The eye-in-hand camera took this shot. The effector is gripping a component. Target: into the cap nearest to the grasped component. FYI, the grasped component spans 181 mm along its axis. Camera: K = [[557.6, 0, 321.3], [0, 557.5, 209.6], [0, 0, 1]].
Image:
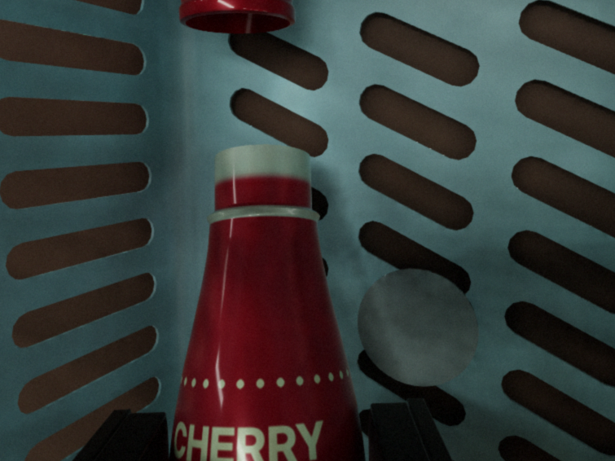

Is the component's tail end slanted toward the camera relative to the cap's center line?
yes
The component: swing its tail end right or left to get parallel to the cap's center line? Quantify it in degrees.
right, 1°
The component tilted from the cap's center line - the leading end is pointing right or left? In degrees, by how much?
right, 1°
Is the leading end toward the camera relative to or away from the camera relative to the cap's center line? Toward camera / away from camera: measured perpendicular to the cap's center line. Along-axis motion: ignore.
away
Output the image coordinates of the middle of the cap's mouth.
[238, 24]
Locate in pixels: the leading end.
[262, 158]
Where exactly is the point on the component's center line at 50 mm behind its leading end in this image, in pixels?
[266, 327]
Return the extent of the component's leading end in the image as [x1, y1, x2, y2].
[214, 144, 309, 170]
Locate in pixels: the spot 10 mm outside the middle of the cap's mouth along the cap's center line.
[240, 60]
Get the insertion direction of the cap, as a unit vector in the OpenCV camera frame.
[-0.02, -0.99, -0.14]
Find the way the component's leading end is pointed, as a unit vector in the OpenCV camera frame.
[-0.04, -0.98, 0.18]
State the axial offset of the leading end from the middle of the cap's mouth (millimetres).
38.6 mm
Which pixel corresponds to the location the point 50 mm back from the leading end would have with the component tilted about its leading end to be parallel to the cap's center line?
[269, 318]
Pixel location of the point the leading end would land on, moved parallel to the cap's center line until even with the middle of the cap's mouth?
[257, 26]
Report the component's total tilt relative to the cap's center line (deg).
18°
